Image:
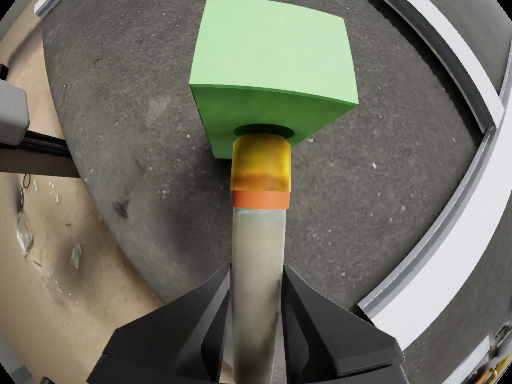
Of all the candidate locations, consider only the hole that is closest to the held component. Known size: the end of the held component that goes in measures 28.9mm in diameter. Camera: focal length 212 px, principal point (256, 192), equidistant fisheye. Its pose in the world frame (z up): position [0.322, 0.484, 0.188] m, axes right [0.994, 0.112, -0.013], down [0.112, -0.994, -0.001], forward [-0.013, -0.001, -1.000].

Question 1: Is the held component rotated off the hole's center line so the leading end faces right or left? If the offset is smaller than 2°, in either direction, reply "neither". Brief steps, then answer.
Leading end at (262, 139)
50 mm back along its center line: (258, 241)
If it were straight, that would be at (258, 241)
The difference has a component of 0.3 px left
At about 2.04 px/mm, that's 0.3 / 2.04 = 0.1 mm
Its back end leans asin(0.1 / 50) = 0° that way
So: neither
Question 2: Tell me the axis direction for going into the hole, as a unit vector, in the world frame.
[-0.08, 1.00, 0.00]
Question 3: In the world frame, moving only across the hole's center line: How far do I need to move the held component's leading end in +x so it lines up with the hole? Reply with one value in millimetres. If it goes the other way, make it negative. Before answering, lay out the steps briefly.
Move right ≈ 0.8 mm, along [1.00, 0.08, 0.01]
Move away from the camera ≈ -1.9 mm, along [0.01, 0.00, -1.00]
x: 0.8 × 1.0 + -1.9 × 0.01 = 0.8 mm
So: +0.8
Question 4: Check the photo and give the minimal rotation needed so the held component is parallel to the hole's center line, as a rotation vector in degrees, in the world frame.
[1, 0, 0]
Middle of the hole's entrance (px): (263, 133)
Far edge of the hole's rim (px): (263, 140)
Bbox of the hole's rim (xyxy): [233, 123, 294, 140]
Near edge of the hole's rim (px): (264, 123)
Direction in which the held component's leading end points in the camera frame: [0.04, -1.00, 0.01]
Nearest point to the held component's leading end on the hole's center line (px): (263, 139)
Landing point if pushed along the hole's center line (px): (262, 134)
